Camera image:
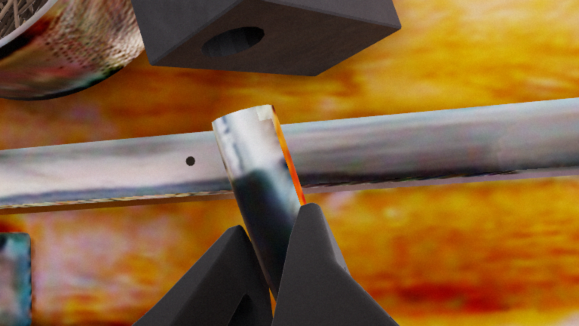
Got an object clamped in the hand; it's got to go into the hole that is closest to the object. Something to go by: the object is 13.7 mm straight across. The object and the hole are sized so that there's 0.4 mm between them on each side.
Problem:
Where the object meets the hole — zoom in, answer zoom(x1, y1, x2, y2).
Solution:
zoom(0, 0, 320, 320)
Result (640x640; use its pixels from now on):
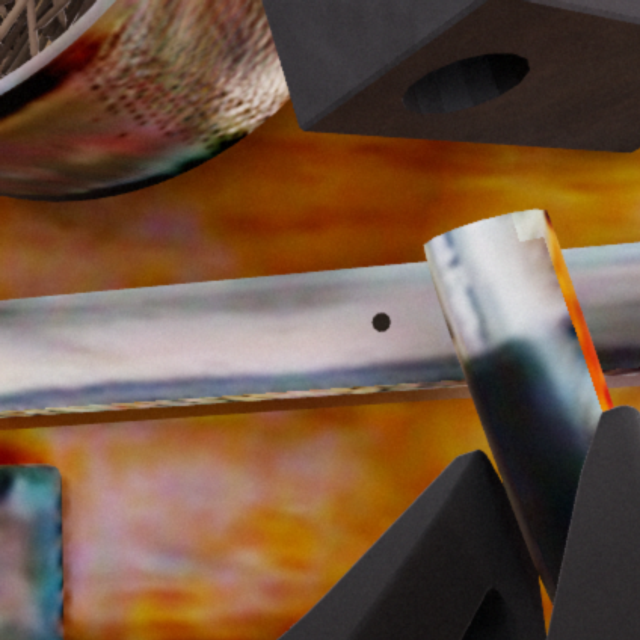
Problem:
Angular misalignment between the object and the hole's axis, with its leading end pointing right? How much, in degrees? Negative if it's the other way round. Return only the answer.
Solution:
0
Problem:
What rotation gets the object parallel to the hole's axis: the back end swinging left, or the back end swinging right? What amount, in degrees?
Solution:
0 degrees
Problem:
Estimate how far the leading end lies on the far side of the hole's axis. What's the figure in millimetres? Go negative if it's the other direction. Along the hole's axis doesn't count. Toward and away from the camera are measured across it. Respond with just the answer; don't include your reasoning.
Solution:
-4
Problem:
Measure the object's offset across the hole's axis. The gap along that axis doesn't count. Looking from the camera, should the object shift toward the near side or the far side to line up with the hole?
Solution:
Far side
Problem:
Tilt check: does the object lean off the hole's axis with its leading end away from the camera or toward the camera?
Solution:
toward
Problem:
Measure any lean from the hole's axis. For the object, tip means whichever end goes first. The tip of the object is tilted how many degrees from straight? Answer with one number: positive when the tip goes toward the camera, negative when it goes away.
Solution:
+5°
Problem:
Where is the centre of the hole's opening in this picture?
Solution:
(466, 84)
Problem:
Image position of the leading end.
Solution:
(485, 227)
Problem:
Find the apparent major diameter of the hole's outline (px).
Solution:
133 px
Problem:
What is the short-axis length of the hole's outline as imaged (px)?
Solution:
48 px
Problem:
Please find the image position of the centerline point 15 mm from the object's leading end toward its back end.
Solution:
(530, 366)
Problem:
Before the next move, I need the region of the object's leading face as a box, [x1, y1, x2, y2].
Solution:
[422, 205, 545, 249]
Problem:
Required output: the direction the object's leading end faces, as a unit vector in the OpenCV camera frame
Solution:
[-0.31, -0.95, 0.06]
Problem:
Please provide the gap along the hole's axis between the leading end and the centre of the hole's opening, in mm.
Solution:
17 mm
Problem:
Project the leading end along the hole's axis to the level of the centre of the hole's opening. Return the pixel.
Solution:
(438, 80)
